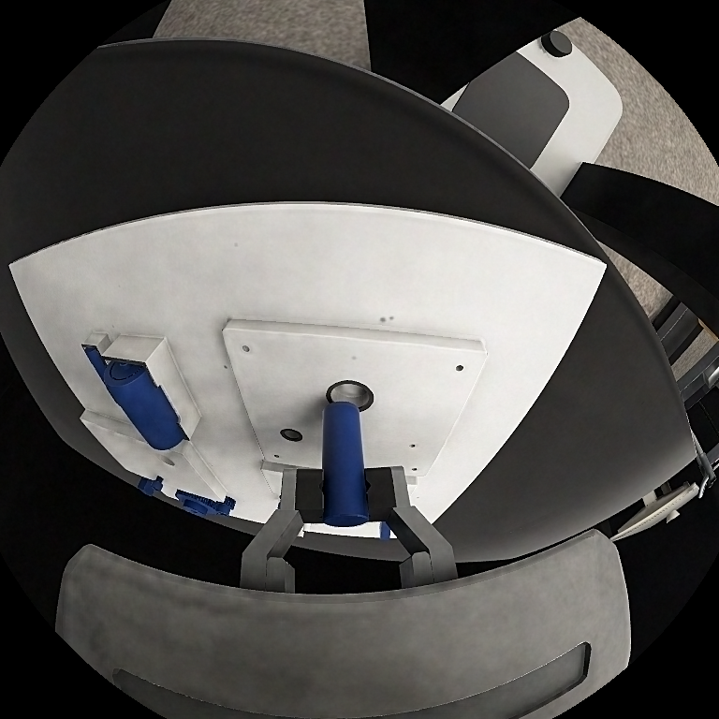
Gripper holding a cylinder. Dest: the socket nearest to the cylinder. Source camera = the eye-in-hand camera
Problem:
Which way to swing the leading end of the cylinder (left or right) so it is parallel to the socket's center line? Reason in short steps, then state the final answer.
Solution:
Leading end at [341, 412]
30 mm back along its center line: [343, 472]
If it were straight, that would be at [333, 472]
The difference has a component of 10.3 px right
At about 2.63 px/mm, that's 10.3 / 2.63 = 3.9 mm
Its rear end leans asin(3.9 / 30) = 7° that way, so its leading end points left
Final answer: Right
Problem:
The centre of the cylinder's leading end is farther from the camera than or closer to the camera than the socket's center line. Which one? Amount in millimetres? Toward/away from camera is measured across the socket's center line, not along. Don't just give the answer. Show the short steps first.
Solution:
Leading end at [341, 412], socket at [349, 397]
Gap along the axis ≈ 7.3 mm
Pushed straight in, it lands at [342, 399]
Its miss has a component of 3.1 px farther from the camera
Scale that way ≈ 1.42 px/mm
Offset = 3.1 / 1.42 = 2.2 mm
Final answer: Farther, 2.2 mm
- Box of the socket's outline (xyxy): [330, 383, 368, 409]
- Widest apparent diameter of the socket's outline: 39 px
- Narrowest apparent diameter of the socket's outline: 26 px
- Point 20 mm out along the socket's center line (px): [345, 433]
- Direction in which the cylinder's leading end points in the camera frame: [-0.07, -0.66, 0.75]
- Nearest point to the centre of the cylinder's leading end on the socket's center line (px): [348, 409]
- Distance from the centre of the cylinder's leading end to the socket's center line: 3.8 mm
